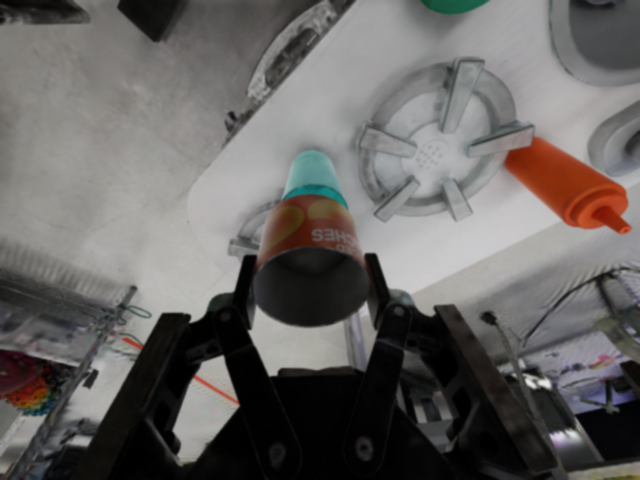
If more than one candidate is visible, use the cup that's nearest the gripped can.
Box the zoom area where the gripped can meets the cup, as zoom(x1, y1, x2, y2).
zoom(240, 130, 420, 310)
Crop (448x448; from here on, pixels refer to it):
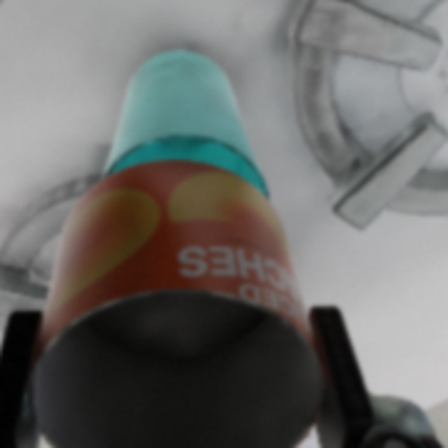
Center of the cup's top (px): [183, 212]
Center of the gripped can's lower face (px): [173, 258]
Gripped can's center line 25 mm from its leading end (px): [175, 315]
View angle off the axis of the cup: 36 deg
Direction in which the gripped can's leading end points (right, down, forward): [-0.05, -0.60, 0.80]
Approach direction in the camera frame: [-0.04, -0.65, 0.76]
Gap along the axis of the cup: 5 mm
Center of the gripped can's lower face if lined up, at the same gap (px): [183, 222]
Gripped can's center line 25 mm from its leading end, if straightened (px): [174, 320]
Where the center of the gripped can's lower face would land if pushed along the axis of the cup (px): [173, 248]
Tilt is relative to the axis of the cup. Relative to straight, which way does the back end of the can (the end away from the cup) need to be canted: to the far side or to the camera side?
Far side
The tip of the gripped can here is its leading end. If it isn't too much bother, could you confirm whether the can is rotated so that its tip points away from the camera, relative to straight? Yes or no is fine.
Yes
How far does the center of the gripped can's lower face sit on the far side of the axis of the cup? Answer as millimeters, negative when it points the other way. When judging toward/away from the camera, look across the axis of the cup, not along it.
13
